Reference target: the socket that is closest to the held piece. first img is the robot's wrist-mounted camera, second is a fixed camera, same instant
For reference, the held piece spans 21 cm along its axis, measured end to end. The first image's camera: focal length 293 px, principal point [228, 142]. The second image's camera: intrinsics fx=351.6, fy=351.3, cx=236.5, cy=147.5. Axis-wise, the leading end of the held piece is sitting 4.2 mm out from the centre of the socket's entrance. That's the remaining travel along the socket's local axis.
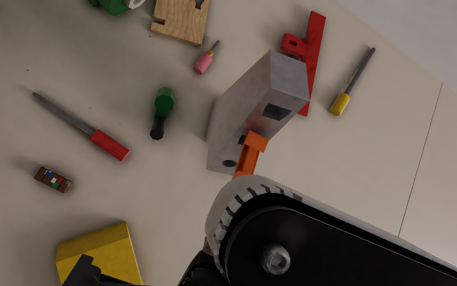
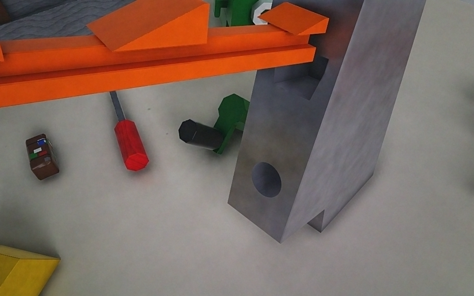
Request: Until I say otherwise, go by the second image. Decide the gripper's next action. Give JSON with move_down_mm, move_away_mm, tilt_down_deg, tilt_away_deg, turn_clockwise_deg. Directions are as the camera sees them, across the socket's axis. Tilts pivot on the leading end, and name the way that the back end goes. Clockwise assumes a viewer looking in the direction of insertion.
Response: {"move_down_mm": 13.0, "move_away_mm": 6.4, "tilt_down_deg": 1, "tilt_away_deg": -13, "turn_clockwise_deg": 0}
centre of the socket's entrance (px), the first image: [249, 141]
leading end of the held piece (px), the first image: [255, 138]
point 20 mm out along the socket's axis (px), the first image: [248, 160]
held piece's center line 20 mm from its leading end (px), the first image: [250, 156]
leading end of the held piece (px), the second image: [302, 32]
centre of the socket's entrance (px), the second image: [296, 71]
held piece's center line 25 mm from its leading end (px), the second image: [243, 37]
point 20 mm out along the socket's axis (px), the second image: [263, 78]
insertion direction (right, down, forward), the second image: [0.67, -0.27, 0.70]
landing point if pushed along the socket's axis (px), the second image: [308, 32]
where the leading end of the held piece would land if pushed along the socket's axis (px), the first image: [255, 134]

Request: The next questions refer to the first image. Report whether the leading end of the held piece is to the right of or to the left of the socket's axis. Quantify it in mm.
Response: right, 6 mm
